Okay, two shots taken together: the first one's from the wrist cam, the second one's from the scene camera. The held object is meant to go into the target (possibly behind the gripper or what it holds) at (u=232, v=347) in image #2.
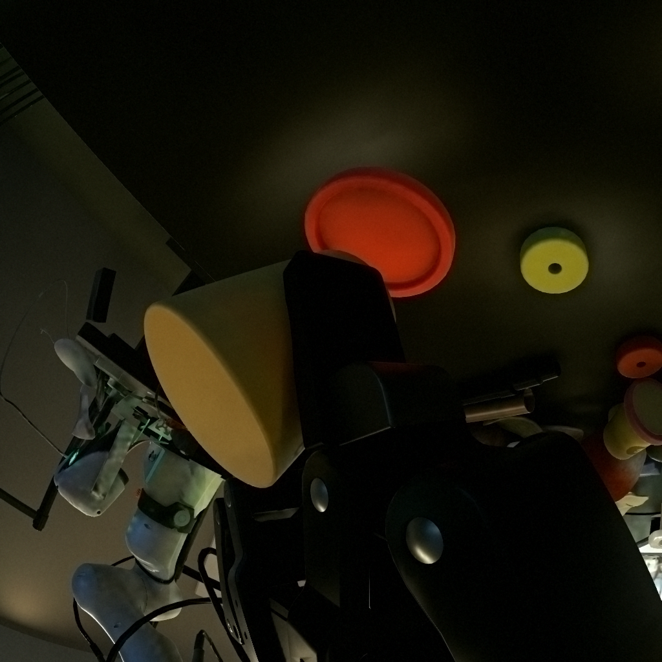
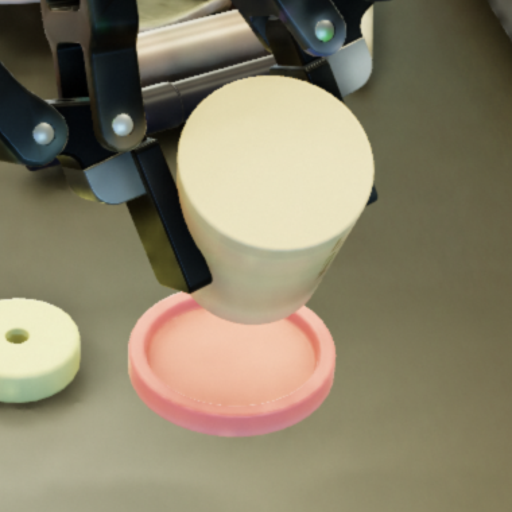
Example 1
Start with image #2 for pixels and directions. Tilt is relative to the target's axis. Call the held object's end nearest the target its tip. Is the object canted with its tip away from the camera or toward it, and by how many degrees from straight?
Tip away from the camera, 27°
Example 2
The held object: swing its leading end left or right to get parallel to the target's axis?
Right
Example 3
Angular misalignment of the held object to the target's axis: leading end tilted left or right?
Left
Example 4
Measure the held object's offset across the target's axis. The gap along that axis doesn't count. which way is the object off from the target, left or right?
right
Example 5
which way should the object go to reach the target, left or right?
left
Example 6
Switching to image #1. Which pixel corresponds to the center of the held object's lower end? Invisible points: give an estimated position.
[341, 309]
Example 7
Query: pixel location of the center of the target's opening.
[375, 245]
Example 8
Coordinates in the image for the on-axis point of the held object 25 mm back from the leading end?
[284, 346]
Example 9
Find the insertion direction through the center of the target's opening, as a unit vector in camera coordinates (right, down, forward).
[0.36, -0.79, 0.50]
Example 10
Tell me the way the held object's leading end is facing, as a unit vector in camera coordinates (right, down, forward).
[0.60, -0.42, 0.68]
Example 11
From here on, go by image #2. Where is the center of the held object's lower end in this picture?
[248, 258]
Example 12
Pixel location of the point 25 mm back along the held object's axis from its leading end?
[261, 214]
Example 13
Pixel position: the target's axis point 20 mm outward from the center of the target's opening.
[234, 286]
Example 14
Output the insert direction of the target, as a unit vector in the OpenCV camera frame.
[-0.03, 0.76, 0.65]
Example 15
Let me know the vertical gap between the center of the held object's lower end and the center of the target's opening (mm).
28.1
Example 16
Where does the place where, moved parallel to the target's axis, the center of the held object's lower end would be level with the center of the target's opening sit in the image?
[244, 343]
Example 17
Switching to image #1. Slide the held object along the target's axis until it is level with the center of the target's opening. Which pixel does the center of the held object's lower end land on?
[369, 249]
